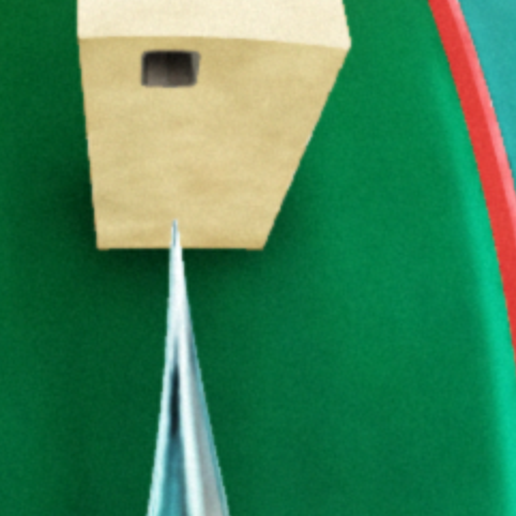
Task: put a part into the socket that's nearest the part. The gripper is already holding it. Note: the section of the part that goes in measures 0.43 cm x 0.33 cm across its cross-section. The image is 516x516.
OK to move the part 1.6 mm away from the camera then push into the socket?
Yes. It's already straight, so go ahead.
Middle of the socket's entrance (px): (169, 69)
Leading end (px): (173, 225)
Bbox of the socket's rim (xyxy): [143, 51, 198, 85]
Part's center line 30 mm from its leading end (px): (186, 494)
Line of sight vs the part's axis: 65 degrees
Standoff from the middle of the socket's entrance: 24.1 mm
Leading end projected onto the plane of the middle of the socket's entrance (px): (165, 61)
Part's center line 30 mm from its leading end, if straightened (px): (184, 494)
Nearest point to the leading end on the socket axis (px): (178, 231)
